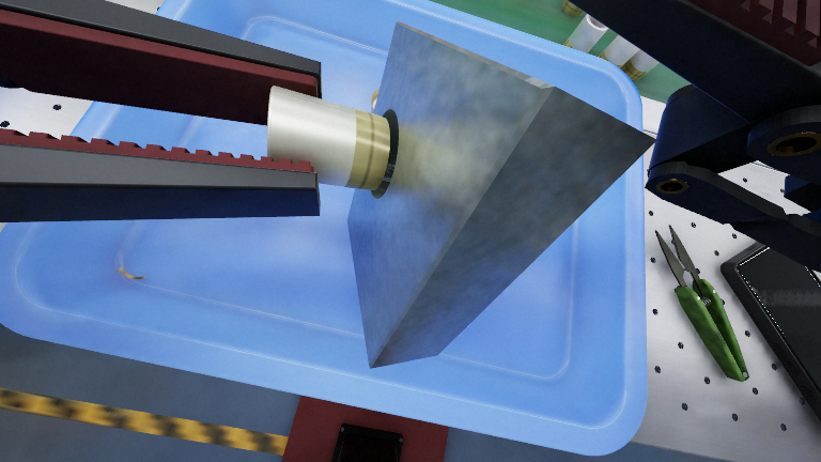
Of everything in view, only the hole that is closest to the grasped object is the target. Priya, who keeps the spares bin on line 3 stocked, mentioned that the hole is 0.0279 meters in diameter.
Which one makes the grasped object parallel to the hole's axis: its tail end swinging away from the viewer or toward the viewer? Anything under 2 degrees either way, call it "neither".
neither
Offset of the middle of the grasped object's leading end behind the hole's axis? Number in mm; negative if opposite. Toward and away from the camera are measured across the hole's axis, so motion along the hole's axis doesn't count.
1.6
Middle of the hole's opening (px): [381, 155]
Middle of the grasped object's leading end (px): [376, 155]
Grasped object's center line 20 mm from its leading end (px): [311, 141]
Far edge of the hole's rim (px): [370, 153]
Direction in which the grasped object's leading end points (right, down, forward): [0.89, 0.05, 0.45]
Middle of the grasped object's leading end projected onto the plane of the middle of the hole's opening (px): [380, 155]
